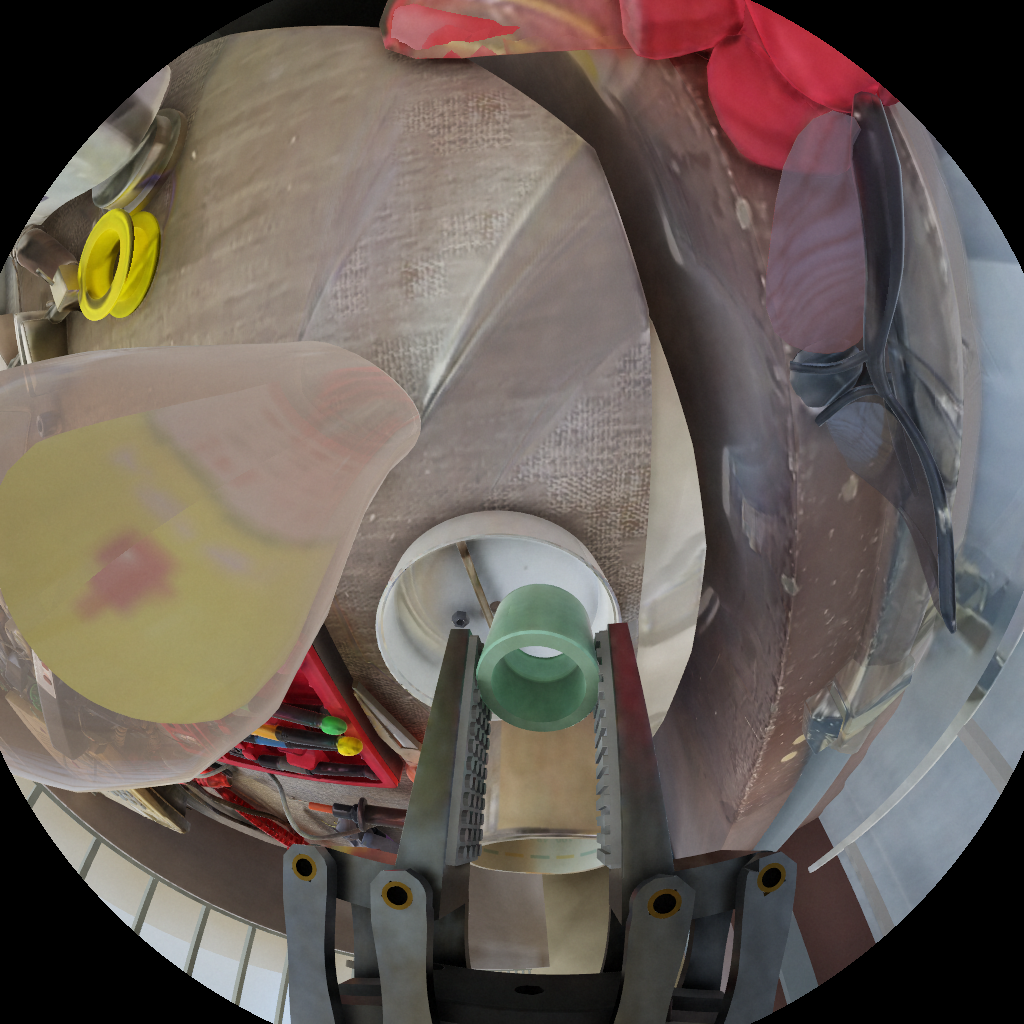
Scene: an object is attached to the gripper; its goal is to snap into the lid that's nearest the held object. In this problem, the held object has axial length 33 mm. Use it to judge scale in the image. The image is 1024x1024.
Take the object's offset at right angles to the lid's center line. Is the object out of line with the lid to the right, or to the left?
right
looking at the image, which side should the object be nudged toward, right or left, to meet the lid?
left
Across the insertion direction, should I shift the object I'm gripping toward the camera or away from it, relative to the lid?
I should shift it away from the camera.
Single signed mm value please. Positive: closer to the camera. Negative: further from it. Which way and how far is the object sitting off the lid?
25.0
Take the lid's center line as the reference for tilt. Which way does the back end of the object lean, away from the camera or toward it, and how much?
Toward the camera, 14 degrees.
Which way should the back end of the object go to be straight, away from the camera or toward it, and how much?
Away from the camera, 14 degrees.
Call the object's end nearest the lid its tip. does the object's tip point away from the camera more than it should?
yes
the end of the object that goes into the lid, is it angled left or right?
right
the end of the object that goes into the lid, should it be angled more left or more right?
left
